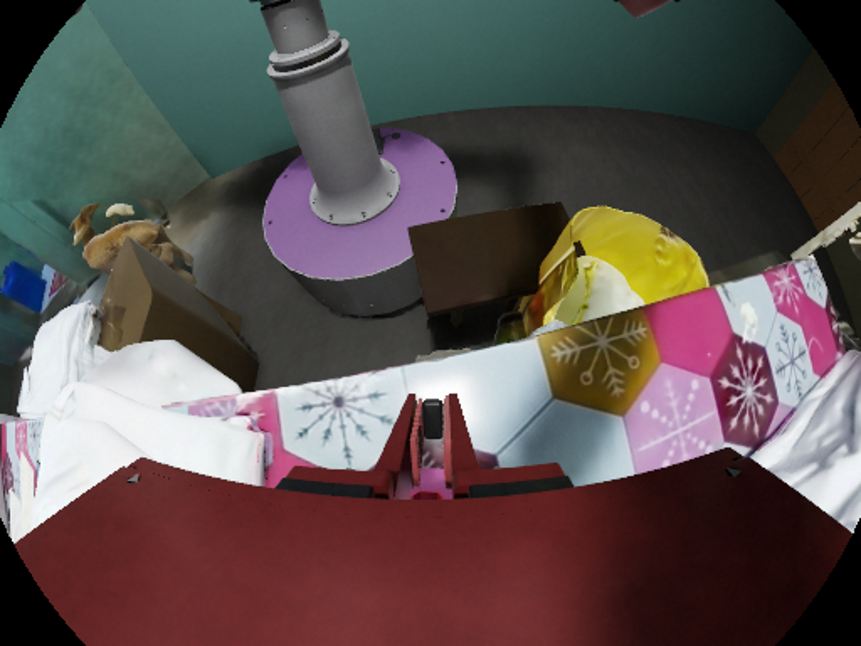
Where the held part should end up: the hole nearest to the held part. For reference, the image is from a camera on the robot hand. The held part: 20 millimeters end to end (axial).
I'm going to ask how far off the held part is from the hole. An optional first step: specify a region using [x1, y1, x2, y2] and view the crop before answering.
[360, 380, 530, 550]
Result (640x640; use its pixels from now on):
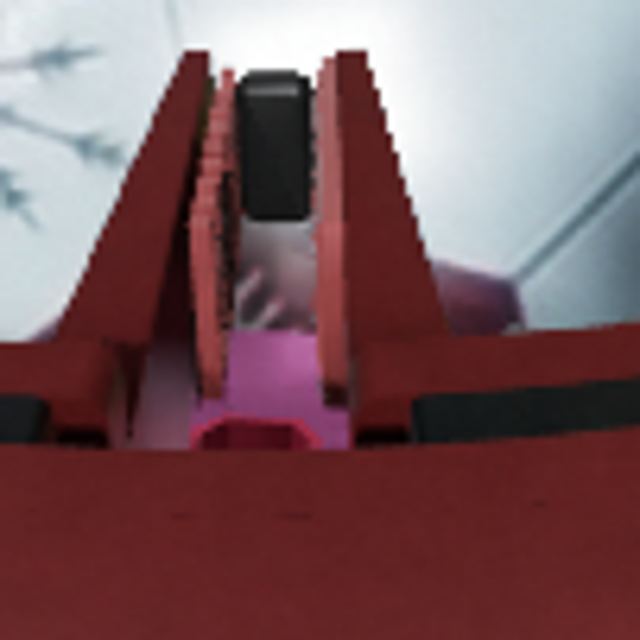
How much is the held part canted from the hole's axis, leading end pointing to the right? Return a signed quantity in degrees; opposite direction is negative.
0
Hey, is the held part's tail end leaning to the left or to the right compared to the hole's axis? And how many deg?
0 deg
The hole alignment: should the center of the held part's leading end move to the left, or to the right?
Left
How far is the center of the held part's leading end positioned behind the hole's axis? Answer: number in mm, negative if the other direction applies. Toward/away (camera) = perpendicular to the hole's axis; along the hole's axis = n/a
3.3
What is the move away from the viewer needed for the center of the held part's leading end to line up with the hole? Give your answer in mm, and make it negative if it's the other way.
-3.3
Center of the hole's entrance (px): [253, 443]
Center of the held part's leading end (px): [279, 219]
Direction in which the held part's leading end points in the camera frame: [0.04, 0.99, 0.11]
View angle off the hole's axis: 54 deg
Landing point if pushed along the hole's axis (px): [288, 427]
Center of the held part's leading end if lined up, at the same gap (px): [241, 232]
